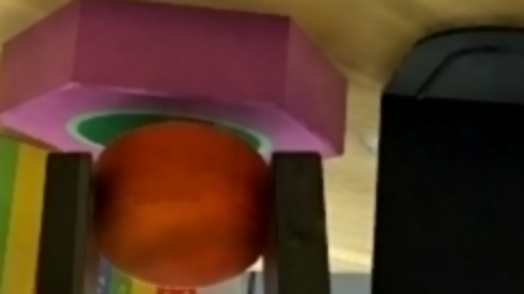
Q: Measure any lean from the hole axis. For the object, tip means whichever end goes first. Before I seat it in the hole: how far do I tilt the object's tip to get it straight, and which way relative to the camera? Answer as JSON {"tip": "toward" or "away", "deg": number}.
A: {"tip": "toward", "deg": 28}

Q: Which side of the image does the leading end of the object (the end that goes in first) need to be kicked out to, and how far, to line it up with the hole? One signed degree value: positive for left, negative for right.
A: -2°

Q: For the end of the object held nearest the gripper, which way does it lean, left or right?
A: right

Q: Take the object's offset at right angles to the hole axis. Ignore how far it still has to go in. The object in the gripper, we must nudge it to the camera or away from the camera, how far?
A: Away from the camera, 19.5 mm.

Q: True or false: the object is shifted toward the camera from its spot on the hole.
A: True

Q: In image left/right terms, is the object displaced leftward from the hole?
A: No

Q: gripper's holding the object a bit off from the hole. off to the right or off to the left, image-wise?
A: to the right

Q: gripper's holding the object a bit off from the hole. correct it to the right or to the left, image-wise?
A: to the left
